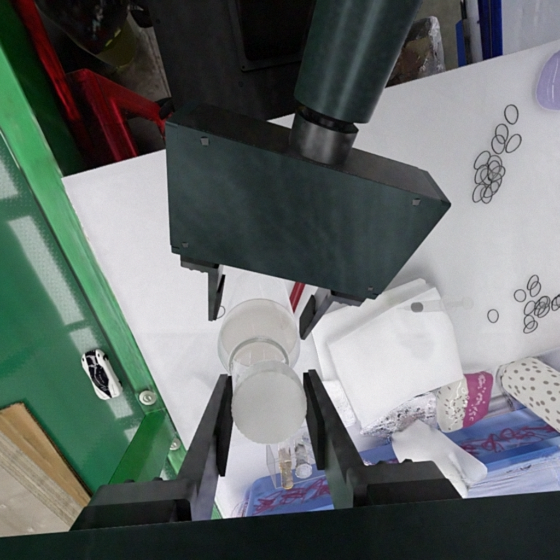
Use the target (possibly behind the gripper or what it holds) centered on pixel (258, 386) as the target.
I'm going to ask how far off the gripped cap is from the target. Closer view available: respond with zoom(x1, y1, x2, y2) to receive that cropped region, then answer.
zoom(190, 330, 320, 460)
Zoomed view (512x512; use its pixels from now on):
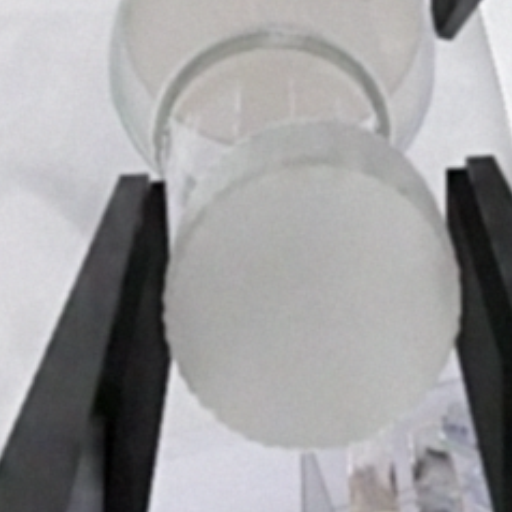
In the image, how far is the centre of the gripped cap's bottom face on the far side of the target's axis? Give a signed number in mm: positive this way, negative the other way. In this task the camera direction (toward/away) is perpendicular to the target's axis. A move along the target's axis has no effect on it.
0.0
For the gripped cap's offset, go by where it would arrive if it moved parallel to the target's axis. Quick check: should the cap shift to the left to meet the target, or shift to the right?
It should shift to the left.
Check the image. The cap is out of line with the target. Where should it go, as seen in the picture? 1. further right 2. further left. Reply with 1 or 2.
2
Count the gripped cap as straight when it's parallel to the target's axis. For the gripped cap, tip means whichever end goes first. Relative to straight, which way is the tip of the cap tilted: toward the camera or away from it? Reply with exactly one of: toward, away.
away
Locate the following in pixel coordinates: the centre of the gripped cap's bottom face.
(311, 248)
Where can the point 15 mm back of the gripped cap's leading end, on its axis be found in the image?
(313, 295)
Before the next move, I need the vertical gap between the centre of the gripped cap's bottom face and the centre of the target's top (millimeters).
6.0 mm
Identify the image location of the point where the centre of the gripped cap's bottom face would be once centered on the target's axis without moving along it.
(271, 249)
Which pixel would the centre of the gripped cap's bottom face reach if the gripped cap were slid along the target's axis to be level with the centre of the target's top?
(310, 221)
